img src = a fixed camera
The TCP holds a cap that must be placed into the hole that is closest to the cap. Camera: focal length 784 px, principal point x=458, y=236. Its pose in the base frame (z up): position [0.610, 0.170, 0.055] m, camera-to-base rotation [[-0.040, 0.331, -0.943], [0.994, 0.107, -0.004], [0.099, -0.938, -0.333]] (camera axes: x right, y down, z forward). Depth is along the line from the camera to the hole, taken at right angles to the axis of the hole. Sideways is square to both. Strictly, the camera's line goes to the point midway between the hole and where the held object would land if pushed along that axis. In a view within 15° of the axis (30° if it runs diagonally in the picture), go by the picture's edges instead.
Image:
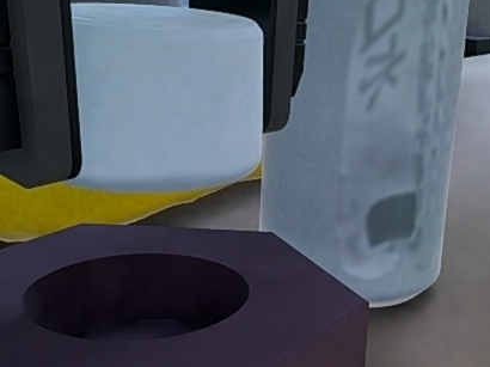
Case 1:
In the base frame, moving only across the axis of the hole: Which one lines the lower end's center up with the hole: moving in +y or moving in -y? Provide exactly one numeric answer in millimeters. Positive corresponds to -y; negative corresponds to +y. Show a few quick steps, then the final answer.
Move right ≈ -2.7 mm, along [-0.40, 0.92, 0.00]
Move away from the camera ≈ -1.7 mm, along [-0.92, -0.40, 0.00]
y: -2.7 × 0.92 + -1.7 × -0.4 = -1.8 mm
Final answer: 1.8
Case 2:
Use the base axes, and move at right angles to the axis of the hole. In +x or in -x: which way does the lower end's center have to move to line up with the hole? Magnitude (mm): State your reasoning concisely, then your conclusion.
Move right ≈ -2.7 mm, along [-0.40, 0.92, 0.00]
Move away from the camera ≈ -1.7 mm, along [-0.92, -0.40, 0.00]
x: -2.7 × -0.4 + -1.7 × -0.92 = 2.6 mm
Final answer: +x, 2.6 mm
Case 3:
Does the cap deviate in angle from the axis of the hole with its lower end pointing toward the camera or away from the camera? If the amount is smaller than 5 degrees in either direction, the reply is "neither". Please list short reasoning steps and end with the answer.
Lower end at x=152, y=161
20 mm back along its center line: x=147, y=45
If it were straight, that would be at x=148, y=45
The difference has a component of 0.2 px toward the camera
At about 0.81 px/mm, that's 0.2 / 0.81 = 0.2 mm
Its top leans asin(0.2 / 20) = 1° that way, so its lower end points away from the camera
Final answer: neither
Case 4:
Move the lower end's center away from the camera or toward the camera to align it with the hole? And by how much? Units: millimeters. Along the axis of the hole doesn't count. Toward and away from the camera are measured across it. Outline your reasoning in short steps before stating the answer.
Lower end at x=152, y=161, hole at x=140, y=291
Gap along the axis ≈ 24.3 mm
Pushed straight in, it lands at x=156, y=287
Its miss has a component of 3.7 px away from the camera
Scale that way ≈ 2.19 px/mm
Offset = 3.7 / 2.19 = 1.7 mm
Final answer: Toward, 1.7 mm
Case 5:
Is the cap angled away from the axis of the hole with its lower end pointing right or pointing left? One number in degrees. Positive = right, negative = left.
1
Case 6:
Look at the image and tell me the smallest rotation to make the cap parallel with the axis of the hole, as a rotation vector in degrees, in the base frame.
[0, -1, 0]
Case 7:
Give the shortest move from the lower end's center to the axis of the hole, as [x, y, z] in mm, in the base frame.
[2.6, -1.8, 0.0]
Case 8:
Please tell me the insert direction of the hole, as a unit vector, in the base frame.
[0.00, 0.00, -1.00]
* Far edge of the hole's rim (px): x=140, y=253
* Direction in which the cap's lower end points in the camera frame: [-0.09, 0.93, 0.35]
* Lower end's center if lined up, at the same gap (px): x=135, y=163
